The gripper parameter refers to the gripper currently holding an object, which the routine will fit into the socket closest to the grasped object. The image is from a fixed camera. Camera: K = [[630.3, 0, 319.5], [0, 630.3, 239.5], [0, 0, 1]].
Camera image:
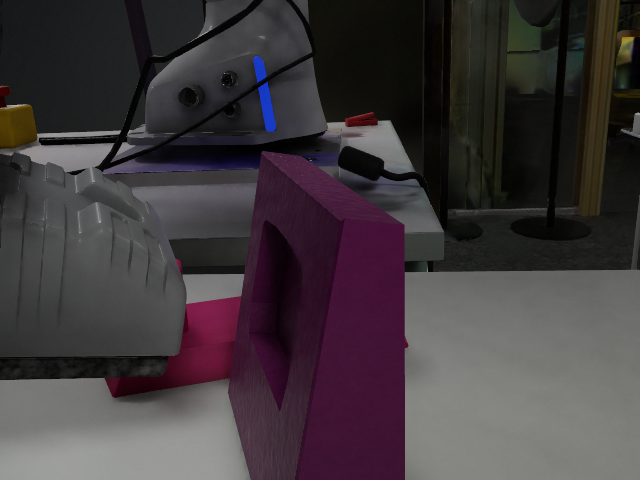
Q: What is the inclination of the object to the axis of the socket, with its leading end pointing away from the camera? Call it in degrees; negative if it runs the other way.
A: 7
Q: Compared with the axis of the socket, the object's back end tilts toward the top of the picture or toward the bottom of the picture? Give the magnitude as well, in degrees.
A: Down, 1 deg
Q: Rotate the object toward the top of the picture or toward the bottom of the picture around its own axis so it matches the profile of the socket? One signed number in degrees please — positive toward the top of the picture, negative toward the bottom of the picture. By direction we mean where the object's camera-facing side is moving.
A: 7
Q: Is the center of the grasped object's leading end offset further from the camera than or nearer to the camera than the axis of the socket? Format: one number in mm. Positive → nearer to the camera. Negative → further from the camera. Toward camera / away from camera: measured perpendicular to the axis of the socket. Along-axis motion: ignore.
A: -15.0
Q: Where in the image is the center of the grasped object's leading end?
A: [171, 280]
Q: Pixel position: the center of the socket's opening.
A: [271, 302]
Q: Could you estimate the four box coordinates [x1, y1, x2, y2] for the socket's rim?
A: [249, 220, 302, 411]
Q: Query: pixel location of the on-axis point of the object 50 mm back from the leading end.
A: [9, 273]
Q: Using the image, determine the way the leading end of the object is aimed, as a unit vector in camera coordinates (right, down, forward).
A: [0.91, 0.07, 0.41]
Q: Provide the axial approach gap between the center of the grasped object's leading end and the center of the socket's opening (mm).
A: 32.3 mm
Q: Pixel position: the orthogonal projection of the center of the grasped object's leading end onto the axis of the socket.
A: [174, 297]
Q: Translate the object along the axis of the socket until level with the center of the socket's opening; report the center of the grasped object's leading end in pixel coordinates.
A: [263, 285]
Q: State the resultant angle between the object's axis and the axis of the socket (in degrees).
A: 7 deg
